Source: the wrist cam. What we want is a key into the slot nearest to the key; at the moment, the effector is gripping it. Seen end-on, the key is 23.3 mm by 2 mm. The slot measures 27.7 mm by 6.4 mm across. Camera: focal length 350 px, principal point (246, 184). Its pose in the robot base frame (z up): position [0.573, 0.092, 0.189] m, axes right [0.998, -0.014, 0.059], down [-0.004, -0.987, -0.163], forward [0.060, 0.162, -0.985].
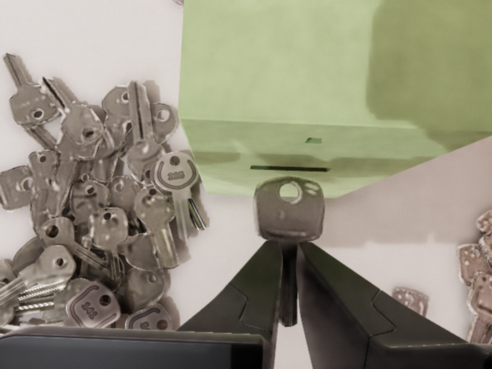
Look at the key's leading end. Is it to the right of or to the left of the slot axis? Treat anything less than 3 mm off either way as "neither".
neither

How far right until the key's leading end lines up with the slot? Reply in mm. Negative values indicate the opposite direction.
0

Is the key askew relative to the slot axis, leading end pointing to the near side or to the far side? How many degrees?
Far side, 2°

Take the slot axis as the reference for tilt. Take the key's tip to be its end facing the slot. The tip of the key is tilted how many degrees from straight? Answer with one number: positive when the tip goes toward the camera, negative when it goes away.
-2°

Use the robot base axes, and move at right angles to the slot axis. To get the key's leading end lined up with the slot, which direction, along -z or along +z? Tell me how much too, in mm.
-z, 4 mm

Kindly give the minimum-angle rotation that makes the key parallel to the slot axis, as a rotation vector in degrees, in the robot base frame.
[2, 0, 1]

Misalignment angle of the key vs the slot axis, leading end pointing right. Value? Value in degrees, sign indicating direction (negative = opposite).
1

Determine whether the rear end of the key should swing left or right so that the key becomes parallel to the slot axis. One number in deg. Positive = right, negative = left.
1

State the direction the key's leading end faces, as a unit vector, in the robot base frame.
[0.05, 1.00, -0.03]

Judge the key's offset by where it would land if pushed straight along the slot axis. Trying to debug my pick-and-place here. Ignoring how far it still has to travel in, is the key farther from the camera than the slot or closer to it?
Closer

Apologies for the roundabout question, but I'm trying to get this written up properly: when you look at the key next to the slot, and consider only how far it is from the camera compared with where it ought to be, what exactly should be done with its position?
Move it farther from the camera

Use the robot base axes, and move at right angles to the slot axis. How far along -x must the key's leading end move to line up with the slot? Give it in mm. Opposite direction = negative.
-1

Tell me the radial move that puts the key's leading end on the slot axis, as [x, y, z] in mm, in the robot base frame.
[1.1, 0.0, -4.3]

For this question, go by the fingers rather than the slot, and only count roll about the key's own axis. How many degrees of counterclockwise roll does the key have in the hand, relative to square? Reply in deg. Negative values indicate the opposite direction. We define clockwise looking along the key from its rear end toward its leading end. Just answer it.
-2

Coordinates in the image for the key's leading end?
(289, 176)

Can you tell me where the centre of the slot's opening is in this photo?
(290, 168)

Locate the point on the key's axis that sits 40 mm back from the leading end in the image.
(287, 303)

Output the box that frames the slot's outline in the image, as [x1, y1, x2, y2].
[249, 165, 332, 171]

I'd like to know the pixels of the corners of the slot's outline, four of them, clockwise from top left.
(250, 165), (332, 168), (327, 171), (249, 169)

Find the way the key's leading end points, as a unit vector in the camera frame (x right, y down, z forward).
[0.04, -0.98, 0.19]

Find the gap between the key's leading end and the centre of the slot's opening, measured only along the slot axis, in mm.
4 mm

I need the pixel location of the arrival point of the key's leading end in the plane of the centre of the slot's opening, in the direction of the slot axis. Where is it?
(289, 165)

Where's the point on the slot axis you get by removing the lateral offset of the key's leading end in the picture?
(290, 179)
